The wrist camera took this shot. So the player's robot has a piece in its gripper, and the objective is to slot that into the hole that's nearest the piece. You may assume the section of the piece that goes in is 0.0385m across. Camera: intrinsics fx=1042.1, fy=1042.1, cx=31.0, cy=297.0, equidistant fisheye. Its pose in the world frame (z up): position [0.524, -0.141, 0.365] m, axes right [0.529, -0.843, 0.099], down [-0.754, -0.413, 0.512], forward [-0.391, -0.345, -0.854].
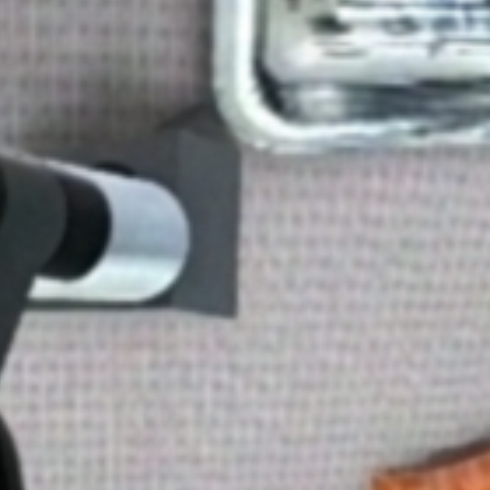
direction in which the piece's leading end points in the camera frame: [0.59, 0.00, 0.81]
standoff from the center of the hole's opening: 9 mm
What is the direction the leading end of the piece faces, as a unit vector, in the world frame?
[0.00, -0.78, -0.63]
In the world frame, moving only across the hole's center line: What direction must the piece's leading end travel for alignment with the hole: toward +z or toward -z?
-z
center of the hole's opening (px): (102, 218)
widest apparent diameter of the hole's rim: 115 px
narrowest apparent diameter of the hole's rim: 87 px
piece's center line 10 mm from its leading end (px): (122, 238)
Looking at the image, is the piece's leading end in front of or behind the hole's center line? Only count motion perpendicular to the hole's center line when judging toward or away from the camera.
in front
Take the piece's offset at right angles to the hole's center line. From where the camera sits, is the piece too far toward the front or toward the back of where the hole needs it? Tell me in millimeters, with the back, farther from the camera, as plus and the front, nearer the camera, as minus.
-25 mm
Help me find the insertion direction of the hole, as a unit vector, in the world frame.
[0.00, -0.87, -0.50]
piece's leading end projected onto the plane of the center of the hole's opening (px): (155, 244)
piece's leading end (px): (138, 240)
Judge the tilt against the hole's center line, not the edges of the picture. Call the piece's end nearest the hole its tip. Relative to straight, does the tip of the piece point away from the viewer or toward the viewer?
away
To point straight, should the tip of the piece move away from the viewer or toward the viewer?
toward
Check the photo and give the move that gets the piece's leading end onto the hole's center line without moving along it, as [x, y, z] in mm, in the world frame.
[-7.7, 12.0, -20.8]
